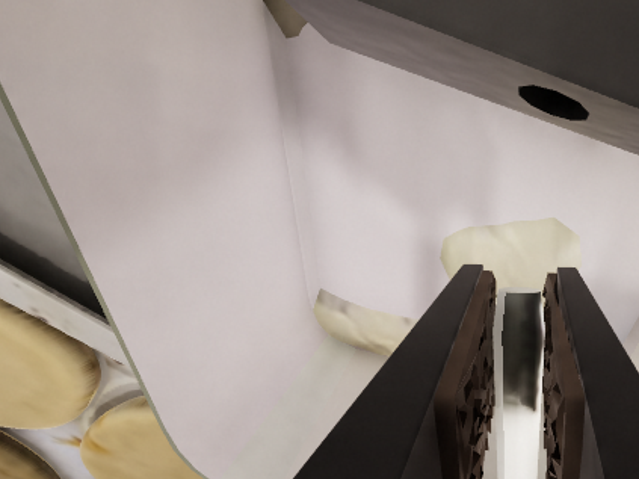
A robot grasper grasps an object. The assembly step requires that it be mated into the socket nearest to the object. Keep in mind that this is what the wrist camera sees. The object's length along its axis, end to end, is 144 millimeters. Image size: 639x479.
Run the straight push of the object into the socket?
Not yet. Swing the object's back end 14° left, pivoting on its leading end. Move the object 2.5 mm left and 1.9 mm closer to the camera. Then slide it straight in.

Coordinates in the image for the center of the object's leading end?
(519, 289)

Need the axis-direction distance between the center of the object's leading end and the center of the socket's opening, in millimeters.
30.1

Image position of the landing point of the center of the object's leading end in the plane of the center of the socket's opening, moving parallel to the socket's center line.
(567, 113)
